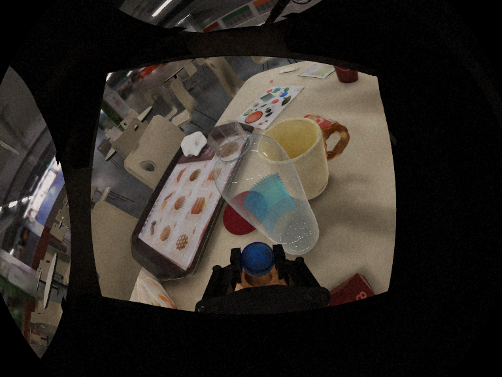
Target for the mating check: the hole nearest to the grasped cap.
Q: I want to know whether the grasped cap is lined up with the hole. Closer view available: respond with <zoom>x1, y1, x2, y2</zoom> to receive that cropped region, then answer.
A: <zoom>210, 210, 310, 310</zoom>
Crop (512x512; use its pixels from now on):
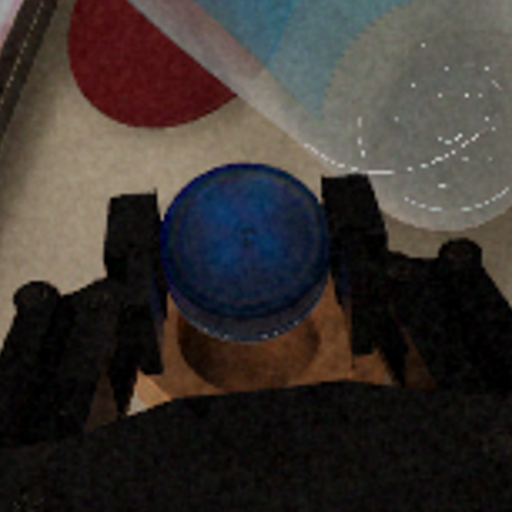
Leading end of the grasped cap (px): (246, 267)
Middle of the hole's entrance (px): (248, 327)
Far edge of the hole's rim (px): (247, 265)
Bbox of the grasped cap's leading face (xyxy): [164, 194, 327, 343]
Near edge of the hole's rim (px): (250, 394)
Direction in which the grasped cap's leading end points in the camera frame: [0.05, 0.68, 0.74]
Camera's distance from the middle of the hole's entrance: 22.1 cm
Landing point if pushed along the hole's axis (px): (248, 336)
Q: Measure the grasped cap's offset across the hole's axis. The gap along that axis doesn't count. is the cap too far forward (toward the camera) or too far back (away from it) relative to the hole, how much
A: too far forward, 2.1 mm
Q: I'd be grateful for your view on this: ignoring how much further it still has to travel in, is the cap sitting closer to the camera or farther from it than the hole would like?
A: closer
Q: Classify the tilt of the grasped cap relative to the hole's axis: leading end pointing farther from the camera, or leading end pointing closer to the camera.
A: Farther
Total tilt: 7.2°
